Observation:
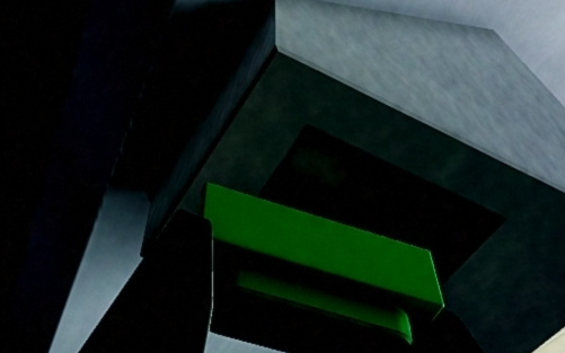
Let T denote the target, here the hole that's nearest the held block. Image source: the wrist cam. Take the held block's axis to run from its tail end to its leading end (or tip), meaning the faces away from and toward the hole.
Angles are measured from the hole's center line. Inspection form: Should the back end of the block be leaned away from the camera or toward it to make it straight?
The back end should be leaned 1.6° toward the camera.
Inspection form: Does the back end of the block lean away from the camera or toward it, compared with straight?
The back end leans 1.6° away from the camera.
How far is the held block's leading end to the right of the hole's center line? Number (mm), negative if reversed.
-10
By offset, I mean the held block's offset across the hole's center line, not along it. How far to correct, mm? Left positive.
-10 mm
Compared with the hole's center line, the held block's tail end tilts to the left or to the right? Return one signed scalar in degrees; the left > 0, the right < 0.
0.9
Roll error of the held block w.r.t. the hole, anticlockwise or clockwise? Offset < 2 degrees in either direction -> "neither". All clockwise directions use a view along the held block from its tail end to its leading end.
Anticlockwise
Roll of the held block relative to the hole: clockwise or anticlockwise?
Anticlockwise
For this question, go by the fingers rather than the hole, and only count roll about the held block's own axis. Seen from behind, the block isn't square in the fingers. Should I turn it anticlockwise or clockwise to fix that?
clockwise
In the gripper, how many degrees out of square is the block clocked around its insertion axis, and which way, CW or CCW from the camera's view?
5.7° CCW
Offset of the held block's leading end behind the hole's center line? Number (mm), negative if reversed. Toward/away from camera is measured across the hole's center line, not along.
-8
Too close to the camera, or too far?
Too close.
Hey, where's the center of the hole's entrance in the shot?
(376, 215)
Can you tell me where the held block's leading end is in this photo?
(301, 250)
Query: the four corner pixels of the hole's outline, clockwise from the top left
(306, 123), (511, 219), (434, 292), (242, 211)
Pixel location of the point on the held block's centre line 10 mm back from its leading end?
(303, 316)
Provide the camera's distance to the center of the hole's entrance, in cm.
10.6 cm
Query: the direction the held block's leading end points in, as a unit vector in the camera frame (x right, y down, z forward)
[0.05, -0.63, 0.78]
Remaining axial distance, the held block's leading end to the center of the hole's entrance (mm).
14 mm
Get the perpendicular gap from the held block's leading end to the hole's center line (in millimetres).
13 mm
